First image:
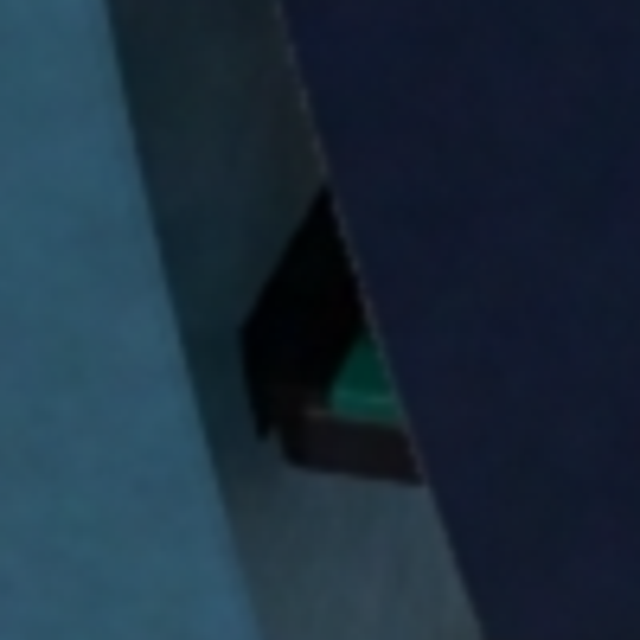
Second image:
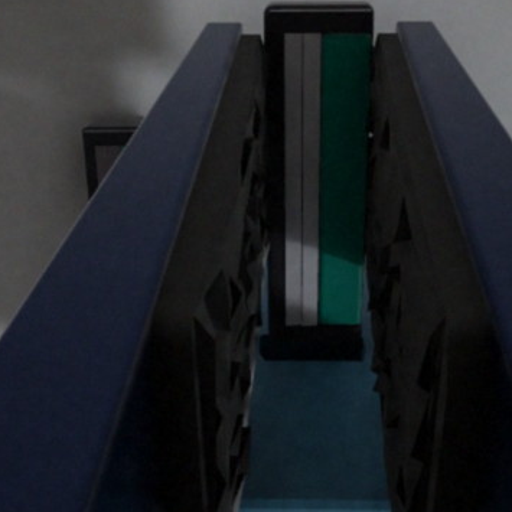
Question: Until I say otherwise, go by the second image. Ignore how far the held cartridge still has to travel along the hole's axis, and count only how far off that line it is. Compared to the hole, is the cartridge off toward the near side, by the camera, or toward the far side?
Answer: Toward the far side, 2.3 mm.
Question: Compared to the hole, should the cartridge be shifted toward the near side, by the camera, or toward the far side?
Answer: Toward the near side, 2.3 mm.
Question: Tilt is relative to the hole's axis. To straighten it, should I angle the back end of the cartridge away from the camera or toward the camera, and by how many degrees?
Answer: Away from the camera, 2 degrees
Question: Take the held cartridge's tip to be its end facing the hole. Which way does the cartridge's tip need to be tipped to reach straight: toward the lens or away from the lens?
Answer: Toward the lens, by 2°.
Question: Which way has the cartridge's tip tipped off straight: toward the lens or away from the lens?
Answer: Away from the lens, by 2°.
